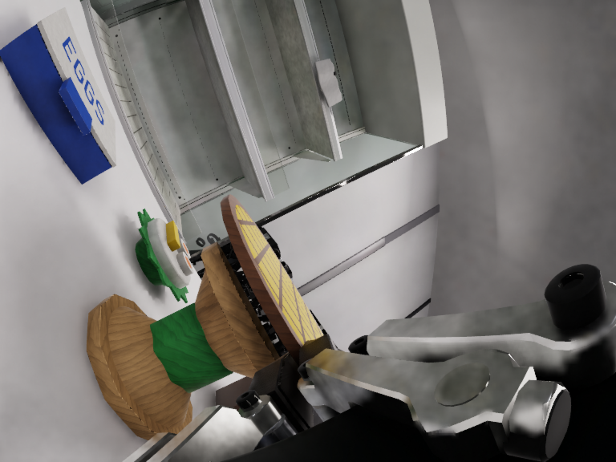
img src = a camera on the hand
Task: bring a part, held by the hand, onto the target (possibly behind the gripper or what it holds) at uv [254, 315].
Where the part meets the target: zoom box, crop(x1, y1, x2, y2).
crop(160, 140, 470, 450)
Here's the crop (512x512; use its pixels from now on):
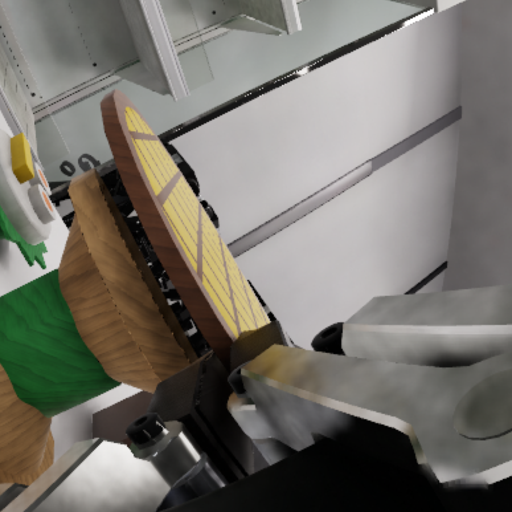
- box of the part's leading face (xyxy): [99, 95, 320, 462]
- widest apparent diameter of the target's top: 274 px
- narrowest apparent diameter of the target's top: 11 px
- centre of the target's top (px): [157, 290]
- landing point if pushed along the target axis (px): [165, 303]

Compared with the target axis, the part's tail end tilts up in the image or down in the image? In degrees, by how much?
2° up
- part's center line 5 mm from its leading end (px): [226, 270]
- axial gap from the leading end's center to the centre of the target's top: 2.21 cm
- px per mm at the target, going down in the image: 2.8
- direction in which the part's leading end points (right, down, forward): [-0.86, 0.50, -0.07]
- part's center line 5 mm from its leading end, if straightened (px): [226, 270]

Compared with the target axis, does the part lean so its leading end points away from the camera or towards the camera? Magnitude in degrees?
11° away

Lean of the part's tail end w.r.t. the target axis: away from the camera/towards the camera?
towards
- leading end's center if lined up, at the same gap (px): [210, 262]

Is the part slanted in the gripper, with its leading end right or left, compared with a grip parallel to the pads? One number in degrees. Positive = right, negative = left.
-90
